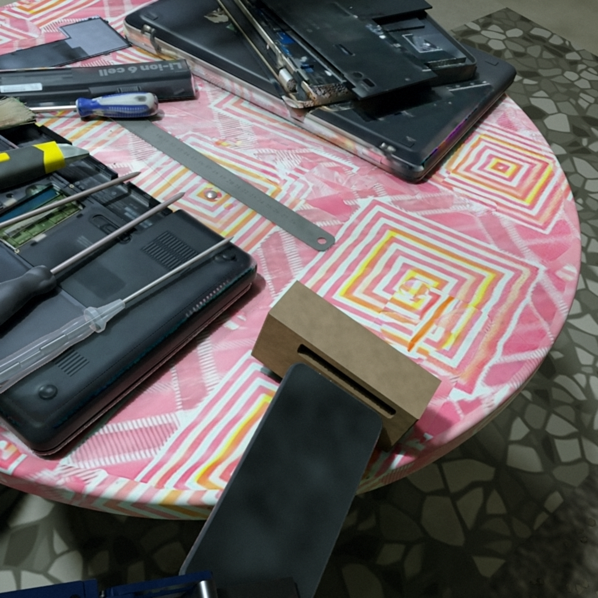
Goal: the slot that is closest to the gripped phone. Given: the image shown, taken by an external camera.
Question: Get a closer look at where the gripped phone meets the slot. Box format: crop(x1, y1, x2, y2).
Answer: crop(180, 278, 500, 598)
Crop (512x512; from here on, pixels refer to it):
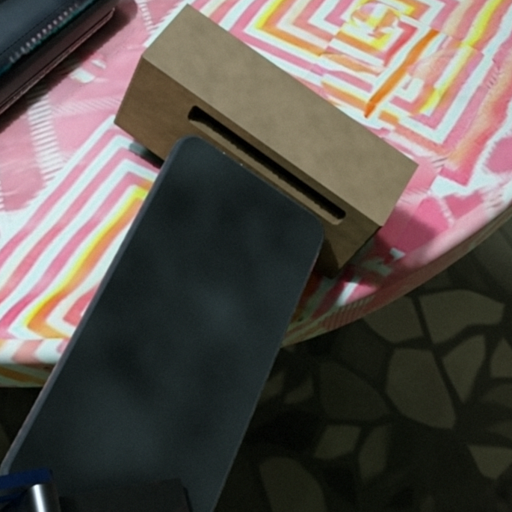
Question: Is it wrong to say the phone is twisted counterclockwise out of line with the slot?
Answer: Yes
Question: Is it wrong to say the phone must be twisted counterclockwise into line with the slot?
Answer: No
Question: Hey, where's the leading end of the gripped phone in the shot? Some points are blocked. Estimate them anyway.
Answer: (255,178)
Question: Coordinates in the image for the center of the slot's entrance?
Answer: (265,165)
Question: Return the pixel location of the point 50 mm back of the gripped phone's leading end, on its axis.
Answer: (210,274)
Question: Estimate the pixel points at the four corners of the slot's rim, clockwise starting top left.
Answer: (193,103), (348,213), (336,227), (185,118)
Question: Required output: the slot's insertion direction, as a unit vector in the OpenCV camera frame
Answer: [0.52, -0.60, 0.60]
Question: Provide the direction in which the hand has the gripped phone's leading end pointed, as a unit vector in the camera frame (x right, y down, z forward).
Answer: [0.40, -0.68, 0.61]
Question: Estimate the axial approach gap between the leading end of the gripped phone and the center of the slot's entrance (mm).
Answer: 8 mm
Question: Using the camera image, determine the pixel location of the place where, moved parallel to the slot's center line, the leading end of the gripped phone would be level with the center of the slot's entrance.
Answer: (265,165)
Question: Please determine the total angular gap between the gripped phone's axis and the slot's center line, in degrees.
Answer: 9°
